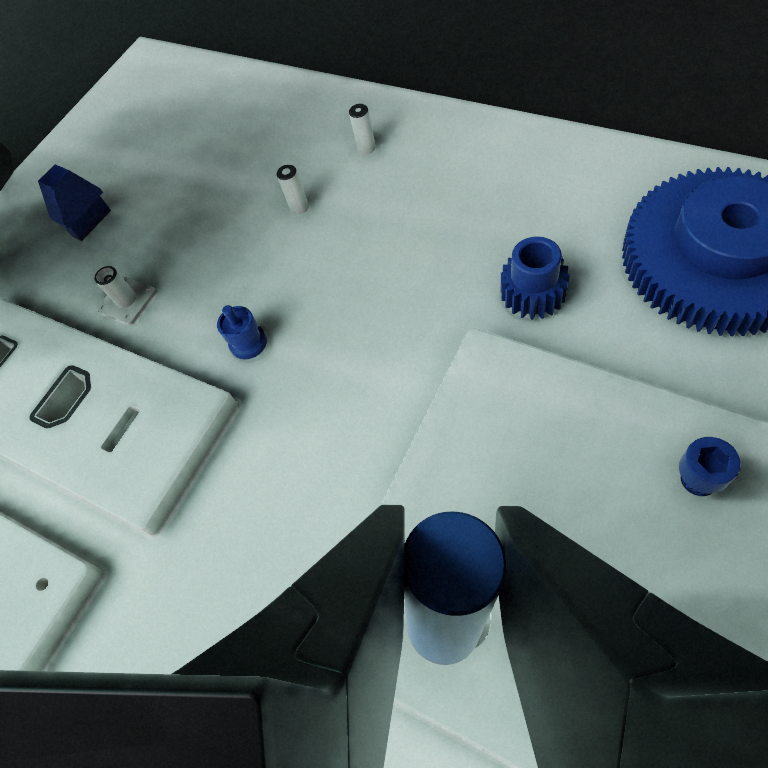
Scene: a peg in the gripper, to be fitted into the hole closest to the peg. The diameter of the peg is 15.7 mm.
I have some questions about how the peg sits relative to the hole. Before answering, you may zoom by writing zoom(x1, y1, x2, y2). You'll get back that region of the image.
zoom(310, 558, 520, 768)
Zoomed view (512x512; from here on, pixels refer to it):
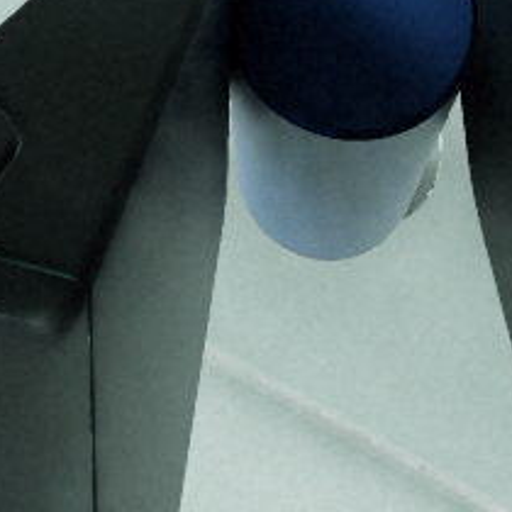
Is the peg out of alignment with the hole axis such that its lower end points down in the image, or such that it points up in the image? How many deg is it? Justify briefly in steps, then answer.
Lower end at [325, 165]
30 mm back along its center line: [338, 81]
If it were straight, that would be at [295, 105]
The difference has a component of 23.2 px up in the image
At about 14.49 px/mm, that's 23.2 / 14.49 = 1.6 mm
Its top leans asin(1.6 / 30) = 3° that way, so its lower end points down in the image
So: Down, 3°
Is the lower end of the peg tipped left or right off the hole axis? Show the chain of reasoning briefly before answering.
Lower end at [325, 165]
30 mm back along its center line: [338, 81]
If it were straight, that would be at [295, 105]
The difference has a component of 44.4 px right
At about 13.97 px/mm, that's 44.4 / 13.97 = 3.2 mm
Its top leans asin(3.2 / 30) = 6° that way, so its lower end points left
So: Left
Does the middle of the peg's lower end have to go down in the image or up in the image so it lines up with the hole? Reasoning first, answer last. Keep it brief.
Lower end at [325, 165], hole at [358, 142]
Gap along the axis ≈ 24.7 mm
Pushed straight in, it lands at [342, 199]
Its miss has a component of 56.5 px down in the image
Scale that way ≈ 10.35 px/mm
Offset = 56.5 / 10.35 = 5.5 mm
So: Up
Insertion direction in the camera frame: [0.15, 0.47, 0.87]
